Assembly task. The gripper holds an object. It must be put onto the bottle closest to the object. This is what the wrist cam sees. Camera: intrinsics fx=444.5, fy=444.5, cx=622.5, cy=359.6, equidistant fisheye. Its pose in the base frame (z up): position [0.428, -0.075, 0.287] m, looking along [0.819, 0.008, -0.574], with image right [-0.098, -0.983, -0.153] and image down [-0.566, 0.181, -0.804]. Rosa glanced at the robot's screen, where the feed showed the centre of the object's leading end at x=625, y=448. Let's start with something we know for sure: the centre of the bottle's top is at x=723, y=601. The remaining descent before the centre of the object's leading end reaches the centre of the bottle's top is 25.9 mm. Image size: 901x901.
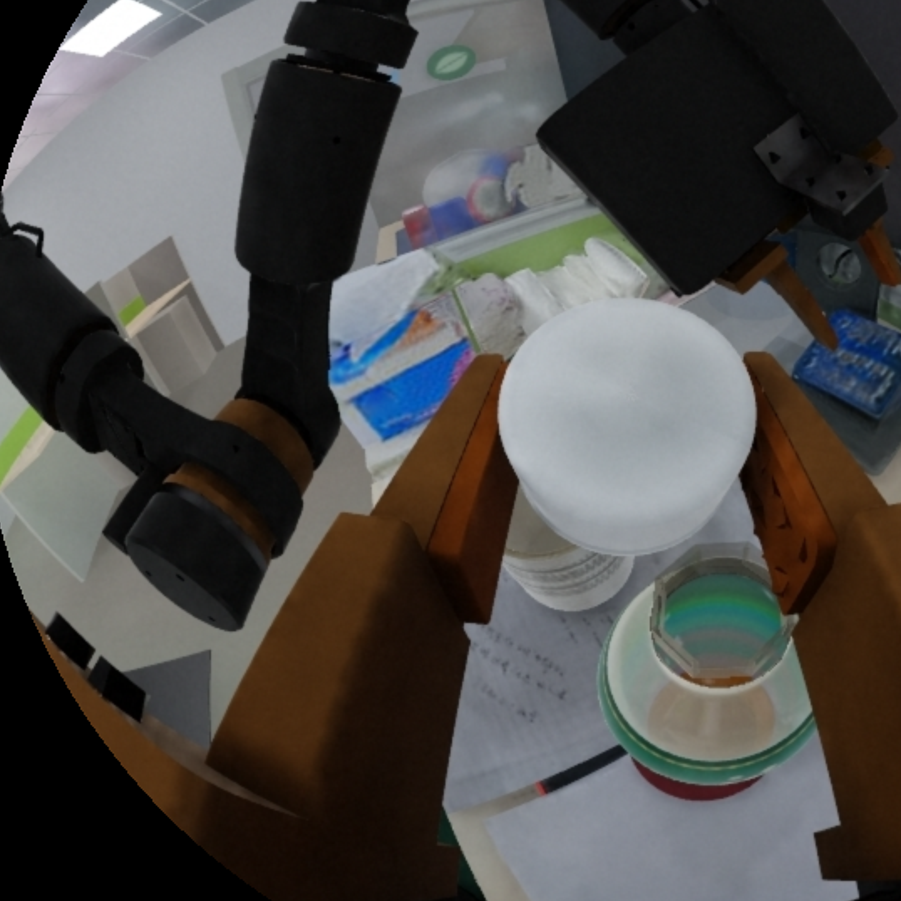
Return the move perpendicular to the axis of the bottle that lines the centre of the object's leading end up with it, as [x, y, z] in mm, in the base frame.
[-14.6, -10.8, 0.0]

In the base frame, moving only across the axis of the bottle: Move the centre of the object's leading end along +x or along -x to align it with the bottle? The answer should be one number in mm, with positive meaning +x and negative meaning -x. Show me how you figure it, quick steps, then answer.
Move right ≈ 12.0 mm, along [-0.08, -1.00, 0.00]
Move to the far side ≈ -13.6 mm, along [1.00, -0.08, 0.00]
x: 12.0 × -0.08 + -13.6 × 1.0 = -14.6 mm
Final answer: -14.6

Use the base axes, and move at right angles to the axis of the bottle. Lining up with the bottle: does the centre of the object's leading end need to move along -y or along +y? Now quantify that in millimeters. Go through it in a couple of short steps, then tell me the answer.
Move right ≈ 12.0 mm, along [-0.08, -1.00, 0.00]
Move to the far side ≈ -13.6 mm, along [1.00, -0.08, 0.00]
y: 12.0 × -1.0 + -13.6 × -0.08 = -10.9 mm
Final answer: -y, 10.9 mm

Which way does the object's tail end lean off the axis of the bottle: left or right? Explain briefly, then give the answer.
Bottom at x=625, y=448
10 mm back along its center line: x=627, y=417
If it were straight, that would be at x=613, y=394
The difference has a component of 11.9 px right
At about 8.13 px/mm, that's 11.9 / 8.13 = 1.5 mm
Its tail end leans asin(1.5 / 10) = 9° that way, so its bottom points left
Final answer: Right

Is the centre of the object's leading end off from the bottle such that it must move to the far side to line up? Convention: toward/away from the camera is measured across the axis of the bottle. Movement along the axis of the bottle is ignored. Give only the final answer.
No

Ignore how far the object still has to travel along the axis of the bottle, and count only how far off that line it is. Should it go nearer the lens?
Yes

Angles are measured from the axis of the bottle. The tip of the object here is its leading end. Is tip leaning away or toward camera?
away

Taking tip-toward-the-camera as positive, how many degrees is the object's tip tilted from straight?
-21 degrees
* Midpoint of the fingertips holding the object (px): x=624, y=395
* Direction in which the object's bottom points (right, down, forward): [-0.01, 0.56, 0.83]
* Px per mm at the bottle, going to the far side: 5.4
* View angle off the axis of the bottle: 23 degrees
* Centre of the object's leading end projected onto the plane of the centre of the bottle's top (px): x=646, y=542
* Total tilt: 23 degrees
